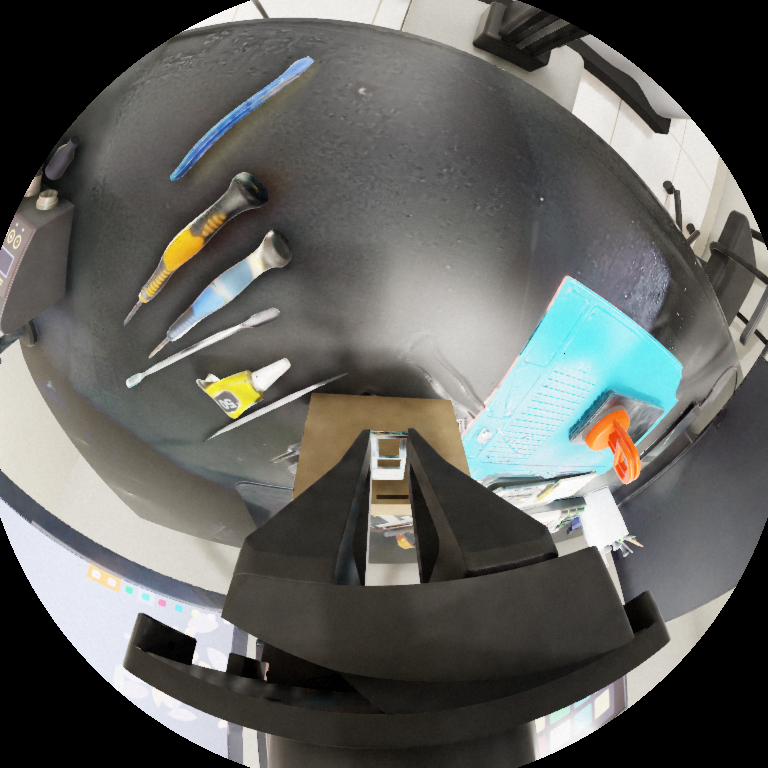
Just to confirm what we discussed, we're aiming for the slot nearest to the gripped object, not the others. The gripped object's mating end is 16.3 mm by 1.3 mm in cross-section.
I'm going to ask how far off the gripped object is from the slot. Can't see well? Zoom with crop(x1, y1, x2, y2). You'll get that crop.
crop(340, 410, 440, 510)
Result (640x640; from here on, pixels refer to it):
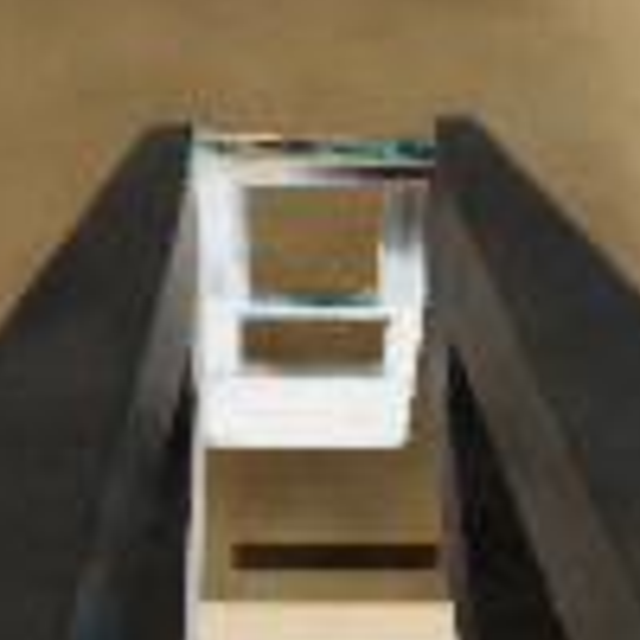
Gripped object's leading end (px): (302, 442)
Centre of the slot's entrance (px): (337, 557)
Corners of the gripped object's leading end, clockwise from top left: (204, 433), (400, 435), (401, 449), (203, 447)
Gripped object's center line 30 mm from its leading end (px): (319, 217)
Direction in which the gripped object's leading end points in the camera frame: [-0.03, 0.76, 0.65]
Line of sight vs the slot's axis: 26°
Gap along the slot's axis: 11.8 mm
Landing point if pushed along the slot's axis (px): (287, 507)
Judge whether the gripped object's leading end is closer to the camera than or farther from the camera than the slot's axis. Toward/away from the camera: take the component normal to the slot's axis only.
Farther
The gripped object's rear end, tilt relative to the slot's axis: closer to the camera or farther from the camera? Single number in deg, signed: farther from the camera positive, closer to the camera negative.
0
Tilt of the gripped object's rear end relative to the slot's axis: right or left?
Left
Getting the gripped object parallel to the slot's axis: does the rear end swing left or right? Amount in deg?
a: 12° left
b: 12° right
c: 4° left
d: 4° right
d
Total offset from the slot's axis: 6.3 mm
